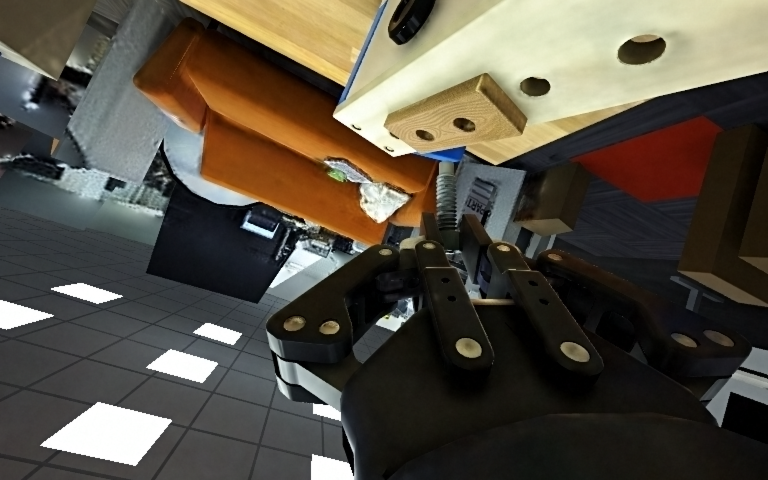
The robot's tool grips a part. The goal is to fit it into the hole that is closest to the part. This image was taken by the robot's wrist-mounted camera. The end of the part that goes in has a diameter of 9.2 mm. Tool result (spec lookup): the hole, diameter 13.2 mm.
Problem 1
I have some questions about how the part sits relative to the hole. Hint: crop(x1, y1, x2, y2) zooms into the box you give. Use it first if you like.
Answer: crop(390, 110, 540, 260)
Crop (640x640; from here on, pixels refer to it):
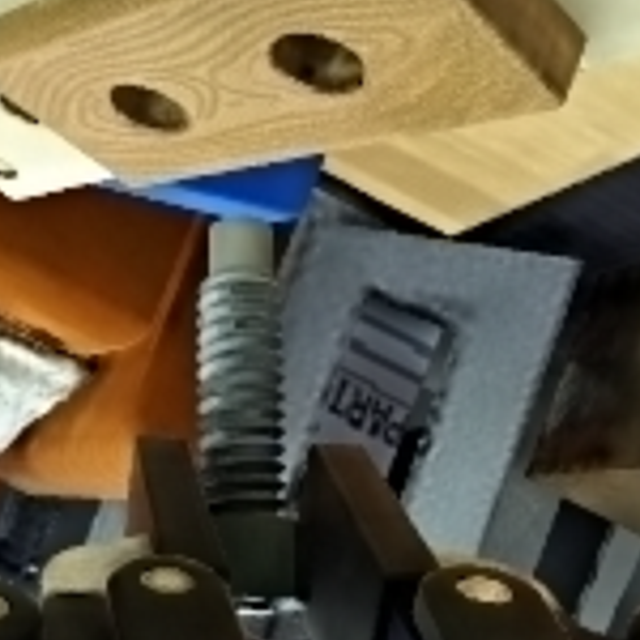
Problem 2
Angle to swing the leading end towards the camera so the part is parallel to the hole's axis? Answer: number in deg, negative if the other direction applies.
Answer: 4
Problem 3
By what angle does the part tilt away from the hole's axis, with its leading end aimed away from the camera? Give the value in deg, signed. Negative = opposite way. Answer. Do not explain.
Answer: 4
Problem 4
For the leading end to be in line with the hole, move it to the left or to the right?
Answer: Right
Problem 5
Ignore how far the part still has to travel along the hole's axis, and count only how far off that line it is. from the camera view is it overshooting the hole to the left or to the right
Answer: to the left
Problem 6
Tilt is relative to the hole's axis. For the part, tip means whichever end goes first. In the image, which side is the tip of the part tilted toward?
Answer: Left
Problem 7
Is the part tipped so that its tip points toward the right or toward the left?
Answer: Its tip points toward the left.
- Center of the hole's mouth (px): [316, 64]
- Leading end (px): [240, 226]
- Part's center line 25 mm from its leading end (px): [241, 403]
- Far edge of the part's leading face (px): [235, 240]
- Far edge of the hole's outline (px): [306, 88]
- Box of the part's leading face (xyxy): [208, 213, 271, 240]
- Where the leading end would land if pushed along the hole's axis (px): [303, 63]
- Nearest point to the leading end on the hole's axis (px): [252, 229]
